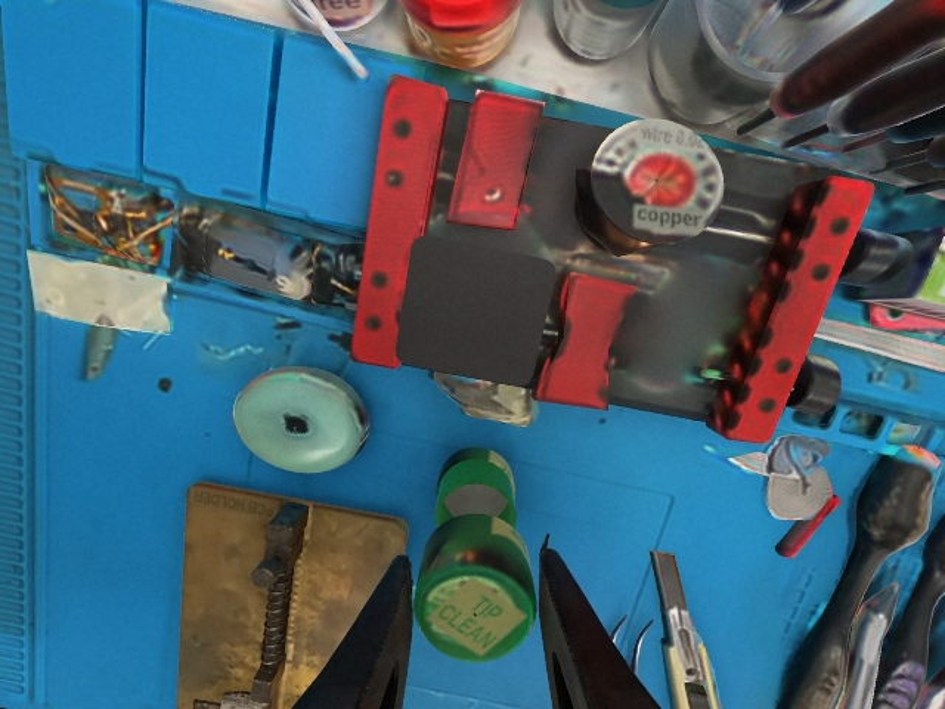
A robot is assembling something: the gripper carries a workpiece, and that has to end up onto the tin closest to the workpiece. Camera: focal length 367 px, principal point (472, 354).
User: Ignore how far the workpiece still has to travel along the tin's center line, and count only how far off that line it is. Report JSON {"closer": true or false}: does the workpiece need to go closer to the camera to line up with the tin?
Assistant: {"closer": true}
